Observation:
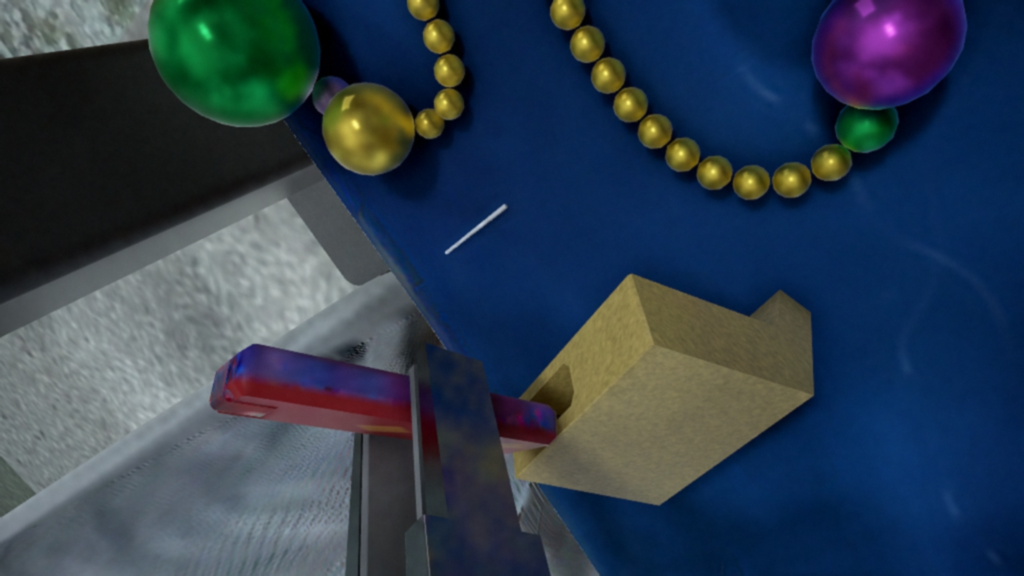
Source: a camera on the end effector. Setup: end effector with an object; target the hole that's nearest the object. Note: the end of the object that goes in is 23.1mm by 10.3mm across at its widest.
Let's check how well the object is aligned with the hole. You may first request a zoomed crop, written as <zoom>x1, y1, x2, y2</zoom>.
<zoom>250, 106, 720, 576</zoom>
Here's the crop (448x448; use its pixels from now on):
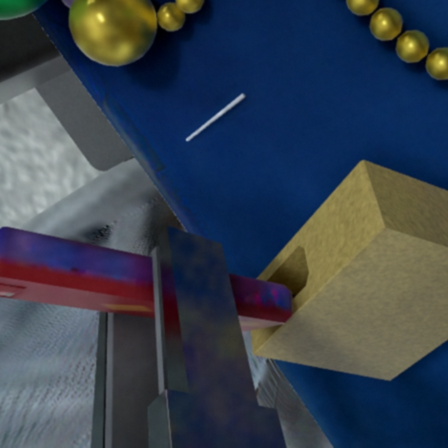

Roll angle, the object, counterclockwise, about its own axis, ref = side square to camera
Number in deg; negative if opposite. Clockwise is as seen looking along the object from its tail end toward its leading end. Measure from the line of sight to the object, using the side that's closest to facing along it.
14

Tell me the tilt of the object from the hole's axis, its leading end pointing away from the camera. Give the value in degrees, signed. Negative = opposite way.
11

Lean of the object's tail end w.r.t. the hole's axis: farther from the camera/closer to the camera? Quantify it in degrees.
11 degrees closer

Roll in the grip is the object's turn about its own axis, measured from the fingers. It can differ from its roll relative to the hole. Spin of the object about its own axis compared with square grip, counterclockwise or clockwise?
Clockwise

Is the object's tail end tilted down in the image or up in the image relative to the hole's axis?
Down

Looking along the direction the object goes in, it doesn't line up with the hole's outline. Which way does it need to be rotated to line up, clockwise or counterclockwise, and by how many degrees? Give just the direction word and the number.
counterclockwise 20

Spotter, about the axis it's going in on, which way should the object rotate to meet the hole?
Counterclockwise

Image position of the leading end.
(269, 310)

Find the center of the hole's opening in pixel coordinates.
(282, 286)

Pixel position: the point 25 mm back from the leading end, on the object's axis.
(196, 297)

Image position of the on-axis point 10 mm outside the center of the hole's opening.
(252, 278)

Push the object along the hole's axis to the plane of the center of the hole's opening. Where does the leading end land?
(276, 311)

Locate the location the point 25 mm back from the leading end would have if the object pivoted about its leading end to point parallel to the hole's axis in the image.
(189, 292)
